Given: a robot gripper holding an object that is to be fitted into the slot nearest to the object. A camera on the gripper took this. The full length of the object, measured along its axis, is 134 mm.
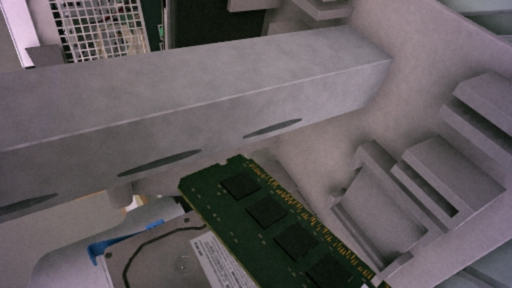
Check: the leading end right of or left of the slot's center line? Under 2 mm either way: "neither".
Right
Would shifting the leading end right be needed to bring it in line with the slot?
No
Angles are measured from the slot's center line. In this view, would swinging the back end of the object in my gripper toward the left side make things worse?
No
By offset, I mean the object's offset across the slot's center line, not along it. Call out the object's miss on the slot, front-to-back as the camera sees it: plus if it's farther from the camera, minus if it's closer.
-3.0 mm
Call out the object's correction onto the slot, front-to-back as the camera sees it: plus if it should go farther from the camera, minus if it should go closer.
+3.0 mm
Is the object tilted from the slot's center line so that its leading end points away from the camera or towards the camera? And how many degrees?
Away, 1 degree
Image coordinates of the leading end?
(210, 166)
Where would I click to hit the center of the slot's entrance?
(162, 161)
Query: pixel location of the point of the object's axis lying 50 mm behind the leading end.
(316, 276)
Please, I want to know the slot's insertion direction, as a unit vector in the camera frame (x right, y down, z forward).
[-0.51, -0.68, 0.52]
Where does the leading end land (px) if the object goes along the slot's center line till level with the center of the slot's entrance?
(194, 139)
